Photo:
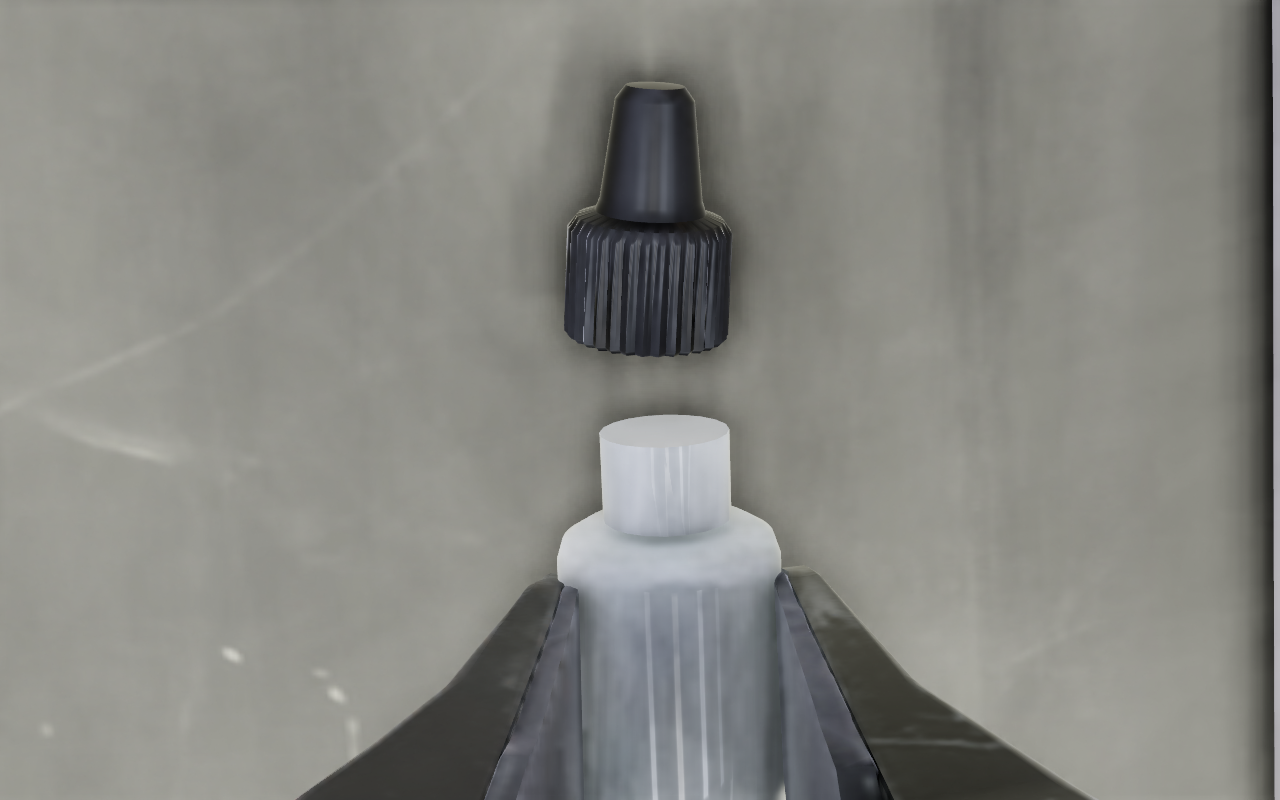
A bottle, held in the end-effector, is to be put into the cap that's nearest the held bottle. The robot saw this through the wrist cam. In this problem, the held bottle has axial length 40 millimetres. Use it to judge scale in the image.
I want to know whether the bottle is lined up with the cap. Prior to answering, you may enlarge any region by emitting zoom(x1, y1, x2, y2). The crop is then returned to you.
zoom(270, 60, 1010, 800)
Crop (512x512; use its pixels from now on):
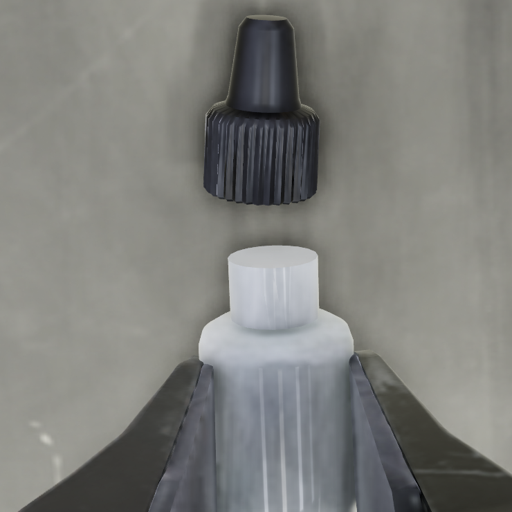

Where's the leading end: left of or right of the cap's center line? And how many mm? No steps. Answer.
2.2 mm right

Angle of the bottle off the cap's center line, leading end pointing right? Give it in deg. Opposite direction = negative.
-5

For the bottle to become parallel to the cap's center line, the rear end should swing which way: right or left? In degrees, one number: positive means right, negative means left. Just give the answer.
-5

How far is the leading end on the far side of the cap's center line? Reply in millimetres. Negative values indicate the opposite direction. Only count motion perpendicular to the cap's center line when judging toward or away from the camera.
-9.7

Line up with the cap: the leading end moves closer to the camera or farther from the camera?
farther

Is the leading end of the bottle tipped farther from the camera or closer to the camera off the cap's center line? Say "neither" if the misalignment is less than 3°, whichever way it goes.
farther

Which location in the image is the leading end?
(272, 256)

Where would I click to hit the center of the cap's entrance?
(259, 190)

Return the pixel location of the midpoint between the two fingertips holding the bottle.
(278, 345)

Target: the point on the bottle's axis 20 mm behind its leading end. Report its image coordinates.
(277, 398)

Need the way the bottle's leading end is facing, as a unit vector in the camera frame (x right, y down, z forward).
[-0.04, -0.97, -0.23]

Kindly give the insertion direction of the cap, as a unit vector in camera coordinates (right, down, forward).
[0.04, -0.95, -0.32]

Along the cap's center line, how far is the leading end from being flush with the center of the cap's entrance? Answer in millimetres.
6.1 mm

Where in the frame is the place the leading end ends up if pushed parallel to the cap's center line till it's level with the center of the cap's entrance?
(274, 212)
